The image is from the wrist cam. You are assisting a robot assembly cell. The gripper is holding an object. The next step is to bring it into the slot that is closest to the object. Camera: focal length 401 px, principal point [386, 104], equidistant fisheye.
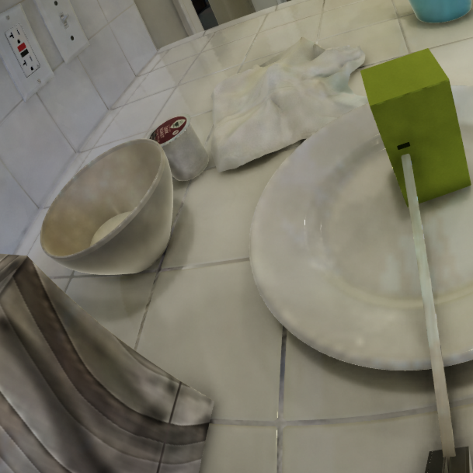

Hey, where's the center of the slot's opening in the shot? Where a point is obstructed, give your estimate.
[403, 146]
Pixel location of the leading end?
[405, 155]
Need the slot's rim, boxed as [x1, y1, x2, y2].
[396, 141, 410, 150]
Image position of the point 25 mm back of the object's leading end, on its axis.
[411, 195]
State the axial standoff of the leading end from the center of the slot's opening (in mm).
4.0
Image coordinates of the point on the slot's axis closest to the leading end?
[405, 150]
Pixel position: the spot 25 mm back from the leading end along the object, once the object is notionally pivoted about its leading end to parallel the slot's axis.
[416, 186]
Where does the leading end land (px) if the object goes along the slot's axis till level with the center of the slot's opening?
[403, 150]
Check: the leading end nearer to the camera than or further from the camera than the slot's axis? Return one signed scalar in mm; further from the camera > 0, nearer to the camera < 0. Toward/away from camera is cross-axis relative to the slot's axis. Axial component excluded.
2.9
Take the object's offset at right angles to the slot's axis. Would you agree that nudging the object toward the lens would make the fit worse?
No
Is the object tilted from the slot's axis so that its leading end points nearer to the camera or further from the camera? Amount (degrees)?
14° nearer
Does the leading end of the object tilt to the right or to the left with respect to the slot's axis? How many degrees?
9° right
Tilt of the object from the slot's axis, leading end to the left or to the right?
Right
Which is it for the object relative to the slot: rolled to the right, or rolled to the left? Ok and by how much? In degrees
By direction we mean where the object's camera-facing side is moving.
Hard to tell from this view: probably between 12° left and 19° right. I'd look again from closer, or from another side.
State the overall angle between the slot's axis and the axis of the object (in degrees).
16
